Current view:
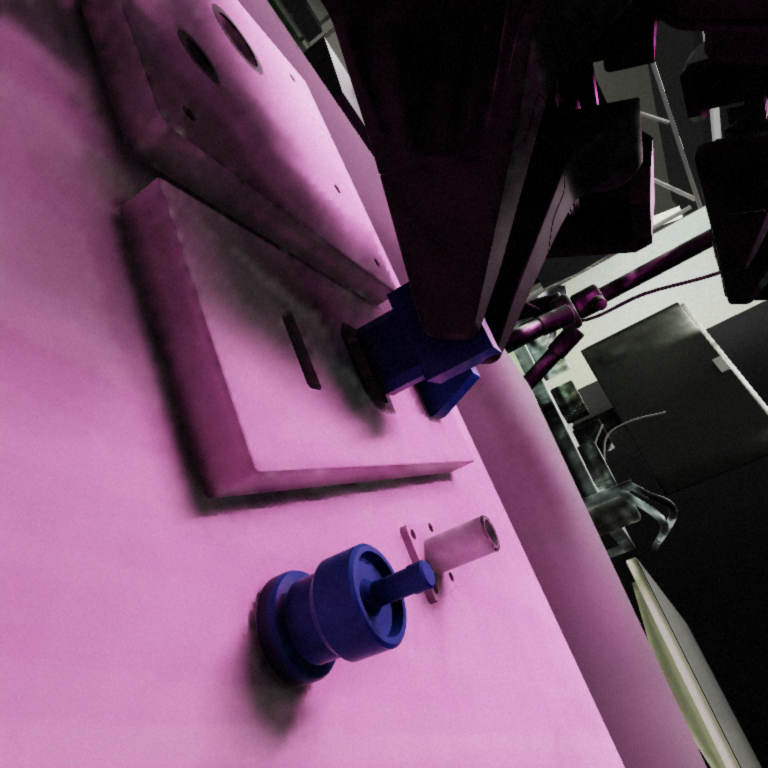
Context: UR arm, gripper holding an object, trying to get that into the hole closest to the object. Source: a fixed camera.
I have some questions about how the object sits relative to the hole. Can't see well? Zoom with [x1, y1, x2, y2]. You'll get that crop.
[320, 310, 460, 450]
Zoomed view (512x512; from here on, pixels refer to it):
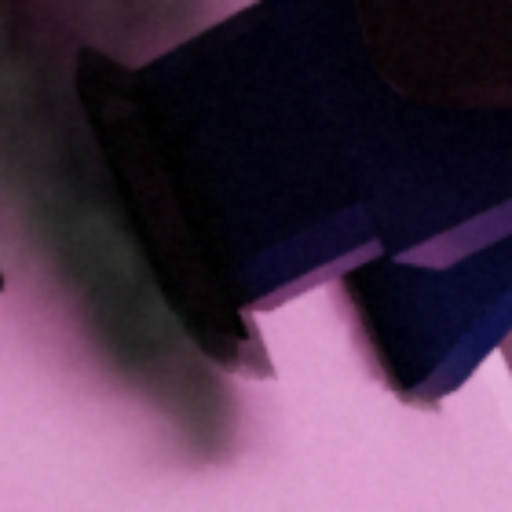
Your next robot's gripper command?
Roll the object 5° clockwise, as seen from its back end. Shift the object 0.7 mm away from the viewer. Then slide it straight in.
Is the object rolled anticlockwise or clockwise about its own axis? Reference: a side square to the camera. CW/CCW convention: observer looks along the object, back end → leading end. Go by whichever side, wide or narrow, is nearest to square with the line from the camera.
Clockwise
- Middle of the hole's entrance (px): x=168, y=207
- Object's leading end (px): x=193, y=192
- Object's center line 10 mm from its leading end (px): x=330, y=119
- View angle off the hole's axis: 71°
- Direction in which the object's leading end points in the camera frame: [-0.85, 0.44, 0.30]
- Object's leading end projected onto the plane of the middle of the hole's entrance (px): x=164, y=209
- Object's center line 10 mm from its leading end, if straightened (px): x=328, y=116
